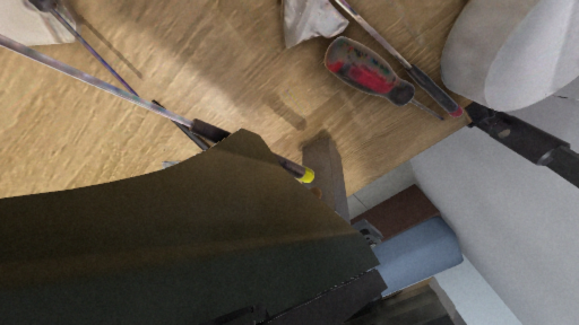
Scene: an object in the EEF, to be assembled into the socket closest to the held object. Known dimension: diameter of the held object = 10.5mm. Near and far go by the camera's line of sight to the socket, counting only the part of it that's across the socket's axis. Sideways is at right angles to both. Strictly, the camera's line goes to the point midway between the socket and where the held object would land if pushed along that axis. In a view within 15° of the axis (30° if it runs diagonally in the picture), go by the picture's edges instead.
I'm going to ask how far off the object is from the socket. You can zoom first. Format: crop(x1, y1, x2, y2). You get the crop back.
crop(250, 110, 370, 230)
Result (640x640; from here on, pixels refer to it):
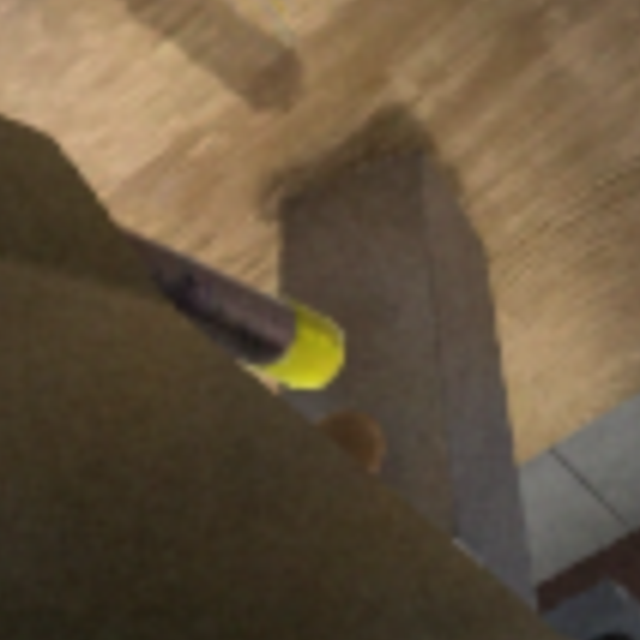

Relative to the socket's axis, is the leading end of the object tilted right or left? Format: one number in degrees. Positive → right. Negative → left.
15

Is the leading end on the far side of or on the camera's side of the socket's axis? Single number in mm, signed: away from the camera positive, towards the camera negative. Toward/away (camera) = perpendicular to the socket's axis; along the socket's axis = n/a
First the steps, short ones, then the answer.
Leading end at [320, 356], socket at [338, 454]
Gap along the axis ≈ 12.2 mm
Pushed straight in, it lands at [360, 398]
Its miss has a component of 24.8 px away from the camera
Scale that way ≈ 5.57 px/mm
Offset = 24.8 / 5.57 = 4.5 mm
So: 4.5

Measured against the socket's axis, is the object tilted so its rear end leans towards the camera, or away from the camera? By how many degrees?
2° towards

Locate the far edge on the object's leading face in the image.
[300, 337]

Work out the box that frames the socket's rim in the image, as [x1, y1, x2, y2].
[302, 417, 376, 492]

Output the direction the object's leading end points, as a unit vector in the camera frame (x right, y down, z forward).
[0.68, 0.32, 0.66]

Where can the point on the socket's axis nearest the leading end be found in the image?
[296, 414]
